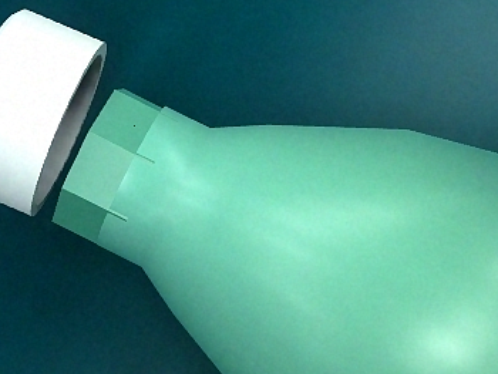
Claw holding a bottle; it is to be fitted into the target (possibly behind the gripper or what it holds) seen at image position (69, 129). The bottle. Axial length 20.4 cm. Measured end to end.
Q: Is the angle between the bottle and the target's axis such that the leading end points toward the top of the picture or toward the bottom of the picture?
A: up
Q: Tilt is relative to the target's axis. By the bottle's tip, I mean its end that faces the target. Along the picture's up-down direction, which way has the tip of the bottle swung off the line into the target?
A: Upward
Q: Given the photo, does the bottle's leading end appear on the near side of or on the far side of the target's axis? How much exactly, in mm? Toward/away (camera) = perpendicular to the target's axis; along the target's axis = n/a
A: 0.3 mm to the far side
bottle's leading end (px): [87, 153]
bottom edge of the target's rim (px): [37, 205]
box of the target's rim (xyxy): [36, 54, 101, 204]
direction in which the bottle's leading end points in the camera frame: [-0.90, -0.44, 0.05]
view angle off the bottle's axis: 83.2°
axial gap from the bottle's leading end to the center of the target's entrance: 4.3 mm
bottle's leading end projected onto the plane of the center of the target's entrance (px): [63, 143]
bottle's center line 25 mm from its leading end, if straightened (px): [229, 214]
